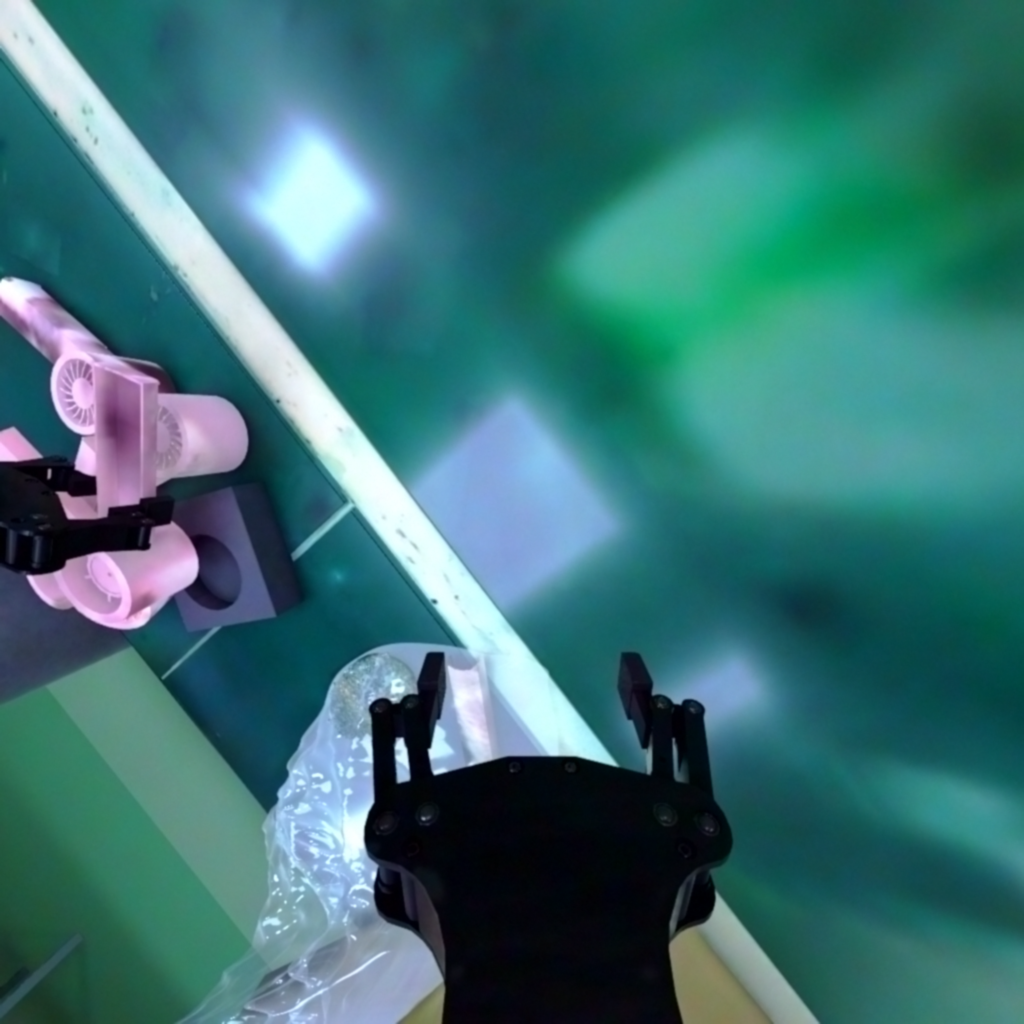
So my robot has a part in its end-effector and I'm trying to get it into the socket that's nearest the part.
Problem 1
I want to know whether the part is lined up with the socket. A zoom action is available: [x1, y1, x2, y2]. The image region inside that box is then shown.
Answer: [40, 370, 300, 630]
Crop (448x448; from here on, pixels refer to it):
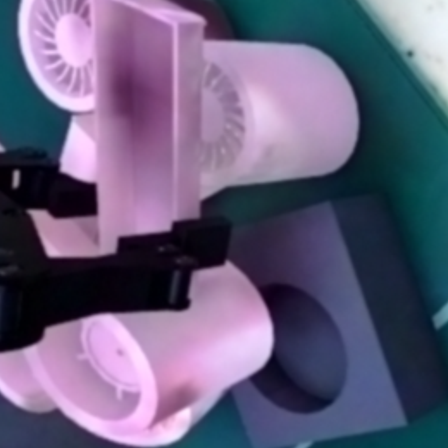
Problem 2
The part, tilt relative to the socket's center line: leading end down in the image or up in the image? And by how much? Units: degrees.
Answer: 7° up
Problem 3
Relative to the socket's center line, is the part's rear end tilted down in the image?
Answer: Yes
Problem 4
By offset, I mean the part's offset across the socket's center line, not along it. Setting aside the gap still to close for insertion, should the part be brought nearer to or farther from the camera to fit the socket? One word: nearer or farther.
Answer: nearer
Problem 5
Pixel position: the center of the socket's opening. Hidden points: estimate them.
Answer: [289, 349]
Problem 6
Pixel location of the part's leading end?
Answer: [213, 313]
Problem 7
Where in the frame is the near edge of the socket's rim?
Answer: [341, 334]
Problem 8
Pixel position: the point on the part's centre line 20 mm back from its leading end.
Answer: [165, 333]
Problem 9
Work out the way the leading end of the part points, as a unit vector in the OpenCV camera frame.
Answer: [0.21, -0.31, 0.92]
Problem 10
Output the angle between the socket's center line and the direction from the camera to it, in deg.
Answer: 52
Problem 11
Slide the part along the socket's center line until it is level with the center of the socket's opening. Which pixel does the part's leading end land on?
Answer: [259, 301]
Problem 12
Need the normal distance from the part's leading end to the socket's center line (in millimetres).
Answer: 26.1
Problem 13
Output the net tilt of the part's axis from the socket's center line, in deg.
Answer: 7
